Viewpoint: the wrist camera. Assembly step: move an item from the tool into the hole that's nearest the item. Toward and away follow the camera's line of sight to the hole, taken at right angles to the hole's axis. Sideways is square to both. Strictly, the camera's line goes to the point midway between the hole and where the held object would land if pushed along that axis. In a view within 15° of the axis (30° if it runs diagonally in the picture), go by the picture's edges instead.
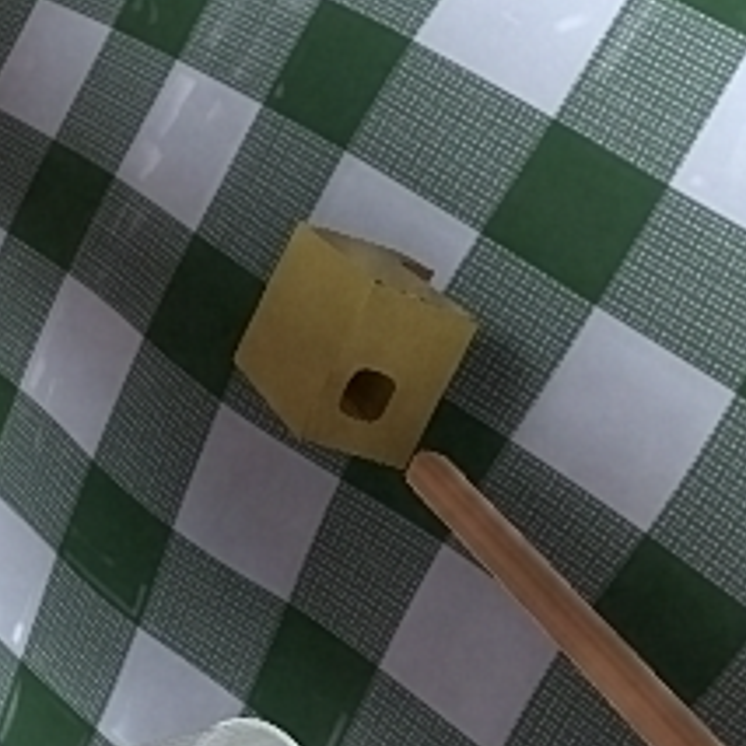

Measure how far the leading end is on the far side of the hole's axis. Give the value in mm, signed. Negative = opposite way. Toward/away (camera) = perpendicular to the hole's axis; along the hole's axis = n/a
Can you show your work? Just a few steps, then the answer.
Leading end at (422, 465), hole at (367, 395)
Gap along the axis ≈ 20.8 mm
Pushed straight in, it lands at (373, 415)
Its miss has a component of 18.1 px away from the camera
Scale that way ≈ 4.99 px/mm
Offset = 18.1 / 4.99 = 3.6 mm
=> +3.6
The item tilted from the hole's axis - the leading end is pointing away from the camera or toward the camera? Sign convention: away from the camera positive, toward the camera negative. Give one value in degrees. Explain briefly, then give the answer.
If it were straight, the item would be seen about 35° from end-on
It's seen about 47° from end-on
Its back end leans 47 - 35 = 12° away from the camera, so its leading end points toward the camera
=> -12
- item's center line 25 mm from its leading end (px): (509, 557)
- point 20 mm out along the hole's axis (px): (414, 442)
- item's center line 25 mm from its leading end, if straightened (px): (492, 537)
